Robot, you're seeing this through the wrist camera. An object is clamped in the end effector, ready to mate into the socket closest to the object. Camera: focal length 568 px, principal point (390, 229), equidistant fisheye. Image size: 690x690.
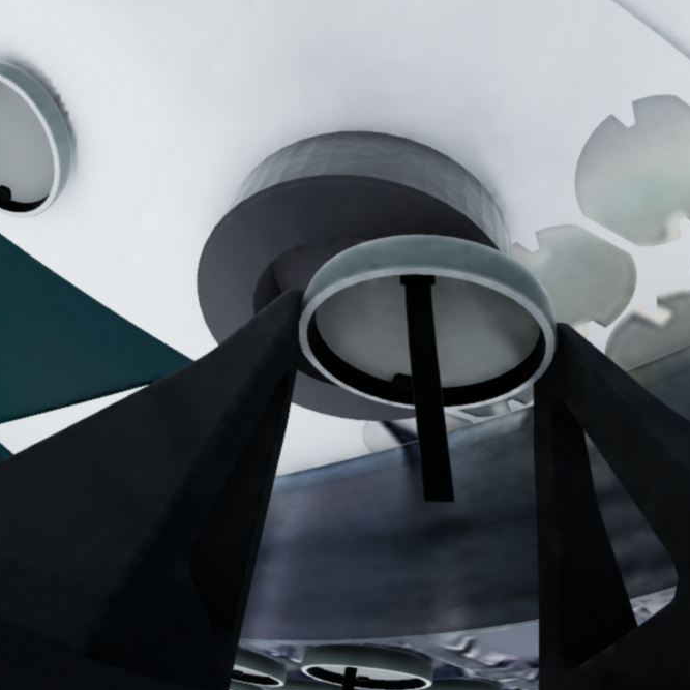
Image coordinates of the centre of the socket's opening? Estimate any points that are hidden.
(353, 322)

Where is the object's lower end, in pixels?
(428, 312)

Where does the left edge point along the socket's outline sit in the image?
(253, 306)

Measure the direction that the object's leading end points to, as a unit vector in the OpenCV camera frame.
[0.11, -0.71, 0.70]

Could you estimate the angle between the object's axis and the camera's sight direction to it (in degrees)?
54 degrees

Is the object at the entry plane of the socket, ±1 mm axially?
no

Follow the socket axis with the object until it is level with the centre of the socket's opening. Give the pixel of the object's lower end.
(431, 259)

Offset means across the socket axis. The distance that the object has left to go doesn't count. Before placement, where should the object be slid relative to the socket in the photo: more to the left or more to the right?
It should be slid more to the left.

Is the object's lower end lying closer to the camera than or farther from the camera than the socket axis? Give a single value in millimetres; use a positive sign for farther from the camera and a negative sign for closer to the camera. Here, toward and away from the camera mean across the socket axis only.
-22.4

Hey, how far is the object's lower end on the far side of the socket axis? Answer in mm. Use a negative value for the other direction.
-22.4

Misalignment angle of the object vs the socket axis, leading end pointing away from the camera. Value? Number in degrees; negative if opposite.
-11

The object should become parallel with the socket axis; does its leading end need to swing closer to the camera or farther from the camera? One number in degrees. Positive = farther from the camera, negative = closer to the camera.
11
